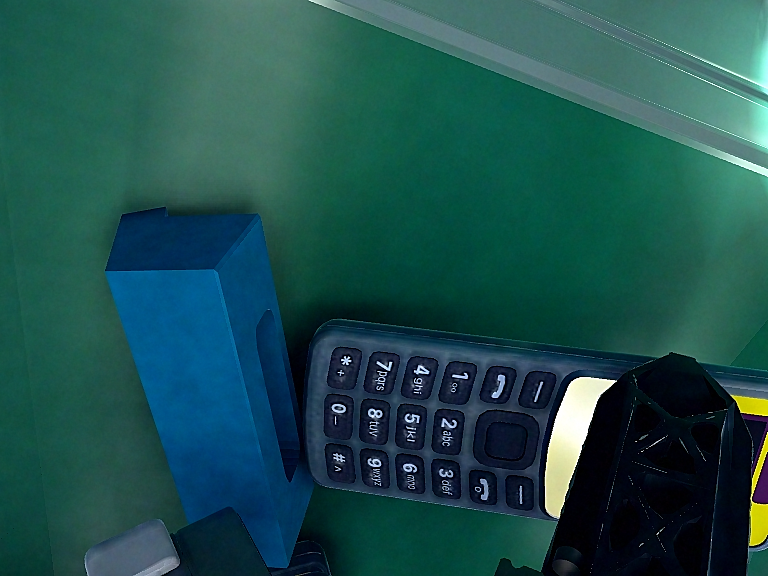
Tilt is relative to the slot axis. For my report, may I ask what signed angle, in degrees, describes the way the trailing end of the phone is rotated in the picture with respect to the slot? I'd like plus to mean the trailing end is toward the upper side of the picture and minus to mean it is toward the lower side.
-7°
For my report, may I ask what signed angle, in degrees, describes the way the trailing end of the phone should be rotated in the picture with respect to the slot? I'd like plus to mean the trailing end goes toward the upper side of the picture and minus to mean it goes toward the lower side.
+7°
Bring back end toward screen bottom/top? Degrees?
Toward screen top, 7°
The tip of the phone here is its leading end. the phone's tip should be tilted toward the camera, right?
no
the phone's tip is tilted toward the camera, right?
yes
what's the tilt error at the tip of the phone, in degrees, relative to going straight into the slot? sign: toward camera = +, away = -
+5°
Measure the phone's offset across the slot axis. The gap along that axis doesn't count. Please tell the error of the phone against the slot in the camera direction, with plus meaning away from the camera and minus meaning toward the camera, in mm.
+11.6 mm
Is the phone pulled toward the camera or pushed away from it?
pushed
